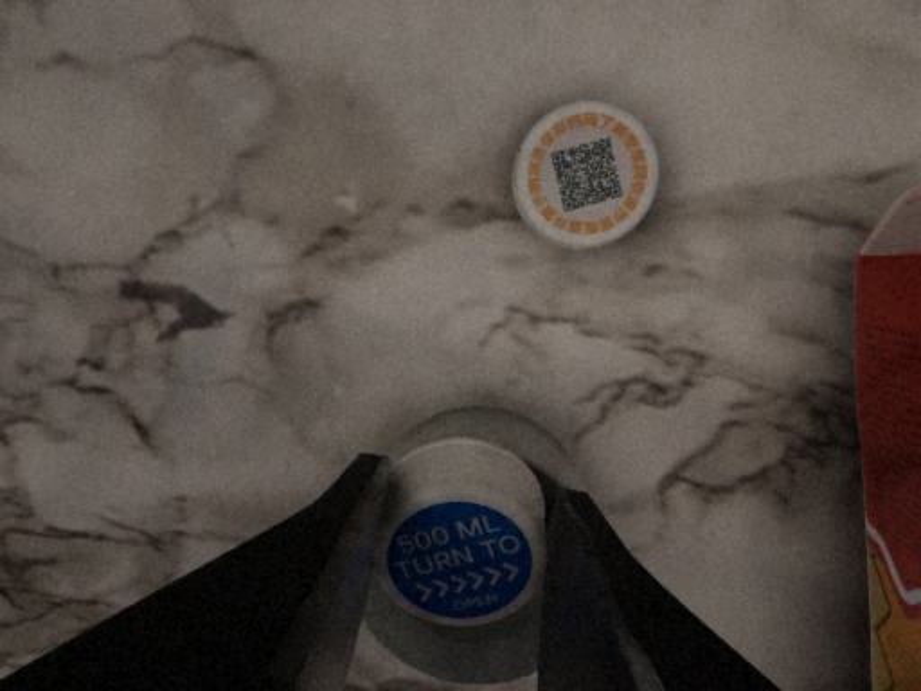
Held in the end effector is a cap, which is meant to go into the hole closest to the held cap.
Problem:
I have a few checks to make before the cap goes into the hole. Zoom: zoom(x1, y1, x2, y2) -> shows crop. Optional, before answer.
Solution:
zoom(220, 191, 720, 691)
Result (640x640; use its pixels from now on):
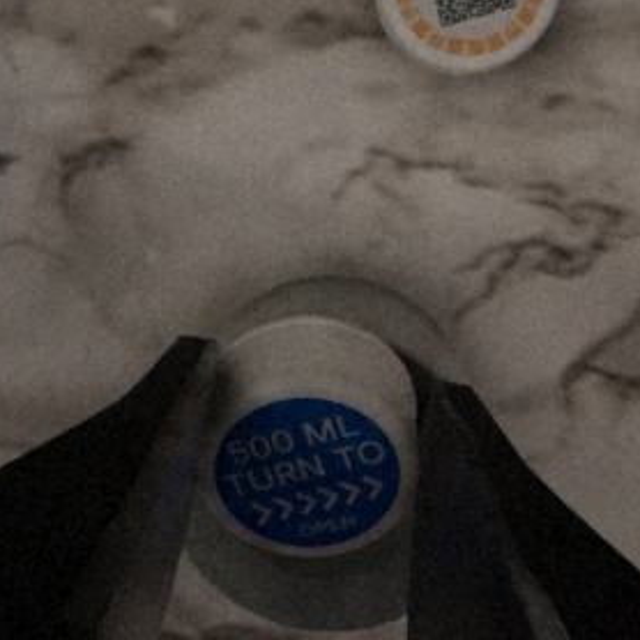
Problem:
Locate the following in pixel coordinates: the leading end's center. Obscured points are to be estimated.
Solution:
(310, 406)
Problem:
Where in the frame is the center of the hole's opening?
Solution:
(321, 486)
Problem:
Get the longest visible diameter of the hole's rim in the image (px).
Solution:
205 px
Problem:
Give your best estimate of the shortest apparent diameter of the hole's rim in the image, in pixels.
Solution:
186 px
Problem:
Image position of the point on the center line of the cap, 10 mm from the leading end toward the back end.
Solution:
(308, 450)
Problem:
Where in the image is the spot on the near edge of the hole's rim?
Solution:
(337, 392)
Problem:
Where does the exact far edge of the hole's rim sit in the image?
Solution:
(306, 577)
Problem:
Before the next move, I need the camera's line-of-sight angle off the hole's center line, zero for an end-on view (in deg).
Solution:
30°
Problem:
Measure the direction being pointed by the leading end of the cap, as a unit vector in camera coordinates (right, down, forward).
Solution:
[0.03, -0.37, 0.93]
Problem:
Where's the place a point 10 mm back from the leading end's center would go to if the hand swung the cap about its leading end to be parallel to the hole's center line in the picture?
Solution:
(303, 437)
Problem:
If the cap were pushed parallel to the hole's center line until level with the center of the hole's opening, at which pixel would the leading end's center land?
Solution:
(312, 392)
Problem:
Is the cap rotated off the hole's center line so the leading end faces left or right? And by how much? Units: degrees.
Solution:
left, 5°
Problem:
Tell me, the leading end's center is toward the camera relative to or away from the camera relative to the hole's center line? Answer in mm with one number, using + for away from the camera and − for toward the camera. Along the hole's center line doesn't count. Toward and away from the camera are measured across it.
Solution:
-15.3
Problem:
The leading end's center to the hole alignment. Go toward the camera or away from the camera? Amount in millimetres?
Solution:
away, 15.3 mm
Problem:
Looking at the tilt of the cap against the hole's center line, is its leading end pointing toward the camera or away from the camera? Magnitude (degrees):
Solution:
toward, 11°
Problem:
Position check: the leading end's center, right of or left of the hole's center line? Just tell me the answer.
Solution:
left
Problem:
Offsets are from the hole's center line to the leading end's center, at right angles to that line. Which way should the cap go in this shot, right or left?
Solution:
It should go right.
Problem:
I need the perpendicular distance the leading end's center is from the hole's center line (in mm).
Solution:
15.8 mm
